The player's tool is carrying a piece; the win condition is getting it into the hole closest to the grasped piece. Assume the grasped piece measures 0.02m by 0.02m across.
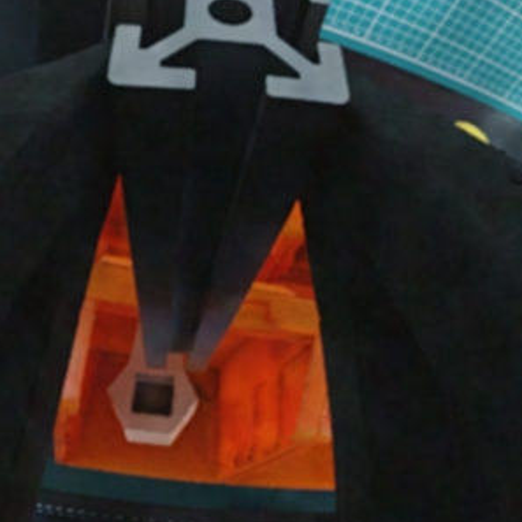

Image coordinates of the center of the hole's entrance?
(152,394)

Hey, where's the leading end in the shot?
(177,341)

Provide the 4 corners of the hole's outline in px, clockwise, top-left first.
(134,371), (175,376), (171,416), (128,411)

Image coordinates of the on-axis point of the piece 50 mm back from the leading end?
(184,300)

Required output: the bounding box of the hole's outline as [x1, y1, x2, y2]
[128, 371, 175, 416]

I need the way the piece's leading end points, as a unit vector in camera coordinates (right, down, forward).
[-0.02, 0.41, 0.91]

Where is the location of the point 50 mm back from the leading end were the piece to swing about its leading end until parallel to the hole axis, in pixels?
(184,274)

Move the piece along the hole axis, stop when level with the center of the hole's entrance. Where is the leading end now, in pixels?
(170,399)

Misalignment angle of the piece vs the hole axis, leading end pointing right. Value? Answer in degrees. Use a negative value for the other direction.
0

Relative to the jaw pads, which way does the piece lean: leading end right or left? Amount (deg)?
left, 1°

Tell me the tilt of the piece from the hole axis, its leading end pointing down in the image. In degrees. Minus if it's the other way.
-8

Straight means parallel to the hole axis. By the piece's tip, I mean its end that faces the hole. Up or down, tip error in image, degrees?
Up 8°

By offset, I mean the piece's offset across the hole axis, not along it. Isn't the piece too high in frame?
No

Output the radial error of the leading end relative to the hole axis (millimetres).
9.3 mm
